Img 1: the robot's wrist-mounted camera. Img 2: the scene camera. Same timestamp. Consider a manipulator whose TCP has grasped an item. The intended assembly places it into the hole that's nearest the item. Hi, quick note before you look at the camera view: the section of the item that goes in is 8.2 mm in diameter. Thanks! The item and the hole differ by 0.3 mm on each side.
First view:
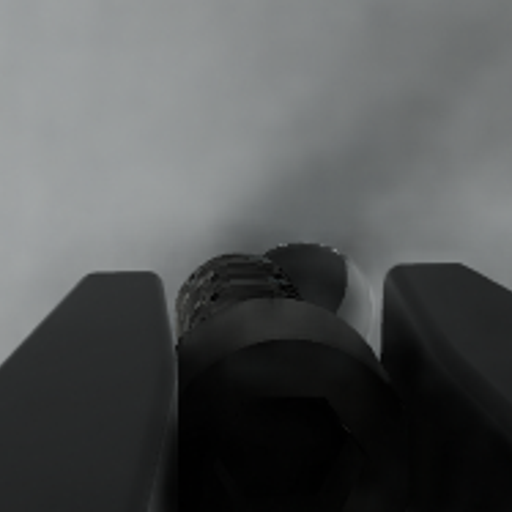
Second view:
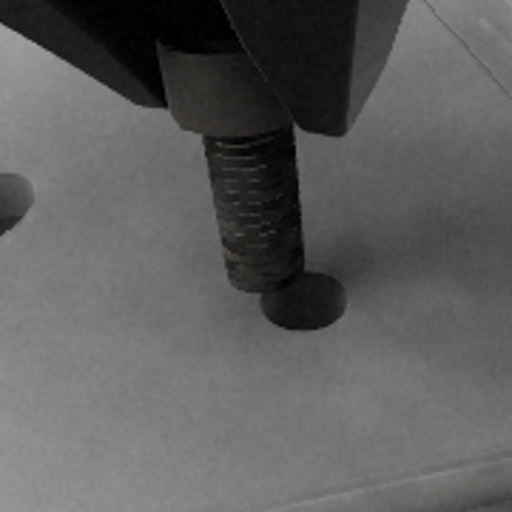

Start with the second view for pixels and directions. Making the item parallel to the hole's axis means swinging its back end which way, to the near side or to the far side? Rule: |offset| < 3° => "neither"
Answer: neither

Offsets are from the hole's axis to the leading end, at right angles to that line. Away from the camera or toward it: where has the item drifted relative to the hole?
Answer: Away from it

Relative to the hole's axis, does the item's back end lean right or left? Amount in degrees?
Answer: Left, 1°

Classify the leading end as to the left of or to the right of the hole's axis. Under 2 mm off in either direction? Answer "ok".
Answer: Left

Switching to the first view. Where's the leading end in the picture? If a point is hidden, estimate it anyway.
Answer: (237, 314)

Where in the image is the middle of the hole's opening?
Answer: (302, 311)

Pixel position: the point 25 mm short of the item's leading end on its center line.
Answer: (281, 442)

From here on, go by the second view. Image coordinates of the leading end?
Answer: (265, 267)

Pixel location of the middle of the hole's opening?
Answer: (304, 299)

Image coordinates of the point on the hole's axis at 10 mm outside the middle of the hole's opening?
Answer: (299, 224)

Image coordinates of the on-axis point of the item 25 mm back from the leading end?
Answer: (238, 54)

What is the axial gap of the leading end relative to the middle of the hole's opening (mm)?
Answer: 2.6 mm

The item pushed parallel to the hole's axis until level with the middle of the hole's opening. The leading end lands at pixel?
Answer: (267, 285)

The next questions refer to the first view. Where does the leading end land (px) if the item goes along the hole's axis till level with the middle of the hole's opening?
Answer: (233, 304)

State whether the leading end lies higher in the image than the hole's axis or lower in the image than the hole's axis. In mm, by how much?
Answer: Higher, 0.5 mm
